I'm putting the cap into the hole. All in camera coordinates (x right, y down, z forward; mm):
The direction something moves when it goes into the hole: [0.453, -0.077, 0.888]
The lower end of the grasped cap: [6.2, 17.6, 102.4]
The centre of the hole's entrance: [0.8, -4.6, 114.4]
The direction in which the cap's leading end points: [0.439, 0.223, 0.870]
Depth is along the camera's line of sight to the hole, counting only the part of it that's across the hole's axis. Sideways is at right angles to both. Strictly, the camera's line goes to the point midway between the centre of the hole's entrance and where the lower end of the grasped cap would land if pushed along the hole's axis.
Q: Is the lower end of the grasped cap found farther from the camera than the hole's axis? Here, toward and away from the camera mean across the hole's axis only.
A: no
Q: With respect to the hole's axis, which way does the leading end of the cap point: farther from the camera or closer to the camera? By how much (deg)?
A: farther, 5°
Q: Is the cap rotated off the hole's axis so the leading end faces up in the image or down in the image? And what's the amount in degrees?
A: down, 17°
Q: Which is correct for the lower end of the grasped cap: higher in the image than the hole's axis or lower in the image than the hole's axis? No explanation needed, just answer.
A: lower
